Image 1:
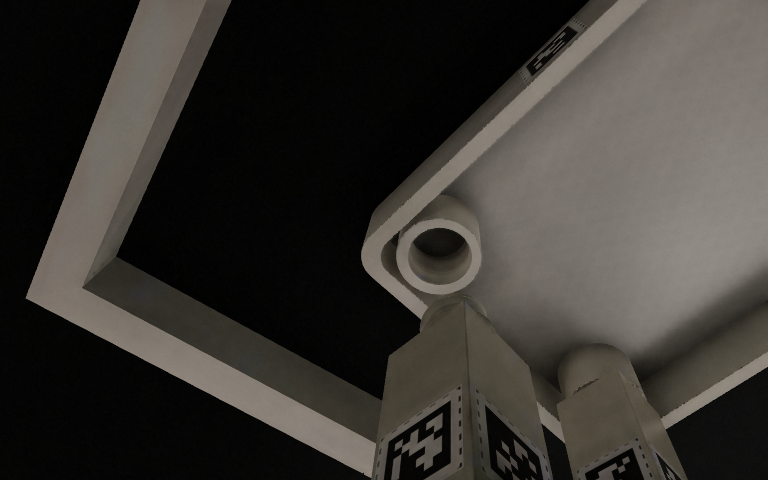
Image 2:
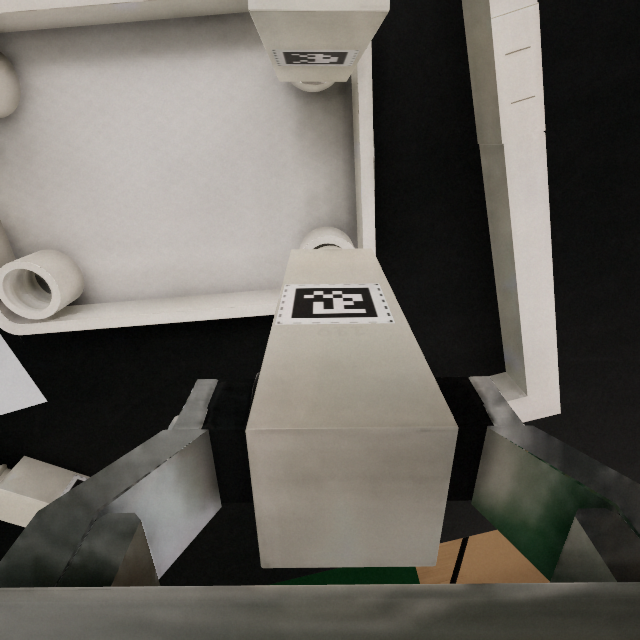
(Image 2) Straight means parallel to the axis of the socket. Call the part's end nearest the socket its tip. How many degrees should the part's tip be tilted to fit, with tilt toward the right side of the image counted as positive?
-2°
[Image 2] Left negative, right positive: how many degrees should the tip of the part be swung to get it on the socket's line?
-2°
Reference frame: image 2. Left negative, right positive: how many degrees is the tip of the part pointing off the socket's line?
2°
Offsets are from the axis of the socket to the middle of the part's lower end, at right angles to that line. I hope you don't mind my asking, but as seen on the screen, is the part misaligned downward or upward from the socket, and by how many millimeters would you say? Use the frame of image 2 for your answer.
Upward, 9 mm
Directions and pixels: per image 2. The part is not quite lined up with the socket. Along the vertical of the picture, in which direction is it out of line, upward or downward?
Upward
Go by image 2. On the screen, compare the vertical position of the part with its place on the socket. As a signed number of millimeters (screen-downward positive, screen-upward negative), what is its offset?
-9 mm
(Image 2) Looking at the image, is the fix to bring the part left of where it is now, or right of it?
The fix is to bring it right.
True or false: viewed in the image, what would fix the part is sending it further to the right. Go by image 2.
True
